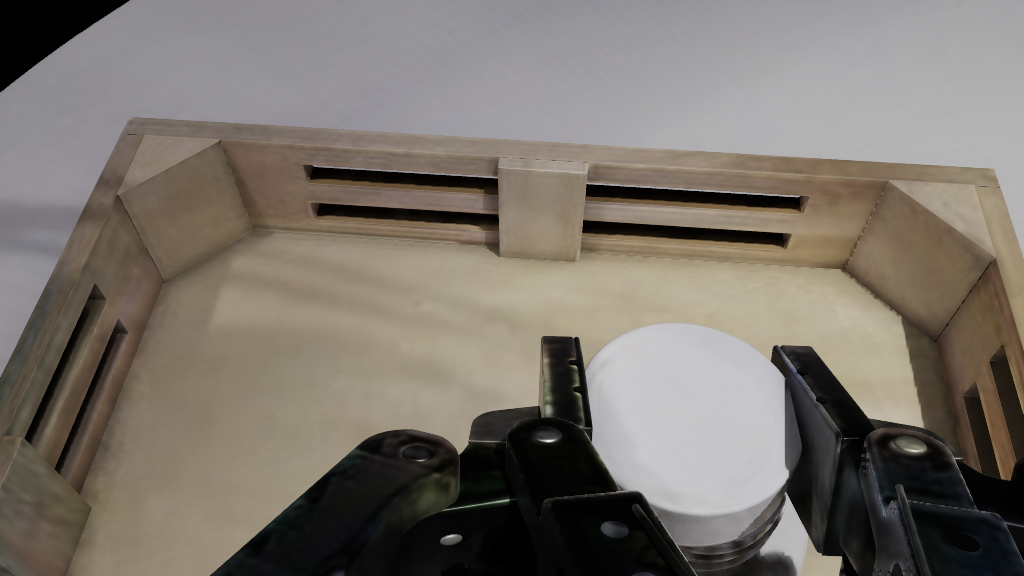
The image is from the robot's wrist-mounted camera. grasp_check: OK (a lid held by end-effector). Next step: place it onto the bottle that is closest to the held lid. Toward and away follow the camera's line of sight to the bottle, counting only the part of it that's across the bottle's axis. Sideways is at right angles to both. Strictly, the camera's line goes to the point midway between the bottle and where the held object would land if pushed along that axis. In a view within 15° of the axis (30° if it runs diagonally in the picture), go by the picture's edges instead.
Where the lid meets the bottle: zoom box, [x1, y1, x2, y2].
[410, 116, 870, 576]
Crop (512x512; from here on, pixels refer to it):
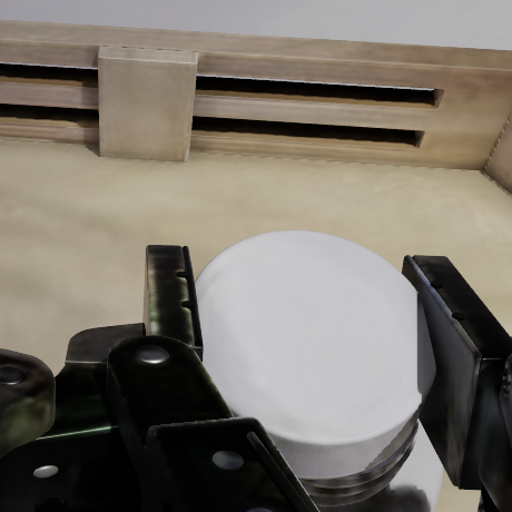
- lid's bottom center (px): [298, 365]
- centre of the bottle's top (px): [328, 385]
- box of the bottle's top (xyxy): [234, 303, 424, 478]
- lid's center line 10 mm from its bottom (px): [309, 331]
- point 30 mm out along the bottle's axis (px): [360, 305]
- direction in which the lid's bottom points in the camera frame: [-0.02, 0.66, 0.75]
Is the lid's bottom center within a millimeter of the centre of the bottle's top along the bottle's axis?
no
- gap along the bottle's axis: 20.6 mm
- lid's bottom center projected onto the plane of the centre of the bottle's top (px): [282, 416]
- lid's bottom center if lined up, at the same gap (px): [349, 333]
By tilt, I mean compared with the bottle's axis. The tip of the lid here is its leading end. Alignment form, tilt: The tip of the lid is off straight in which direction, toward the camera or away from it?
The tip is off straight by 5° toward the camera.
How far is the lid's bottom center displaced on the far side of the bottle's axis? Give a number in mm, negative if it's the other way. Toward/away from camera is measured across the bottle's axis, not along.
-9.2
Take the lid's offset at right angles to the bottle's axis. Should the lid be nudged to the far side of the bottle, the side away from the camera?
Yes
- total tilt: 5°
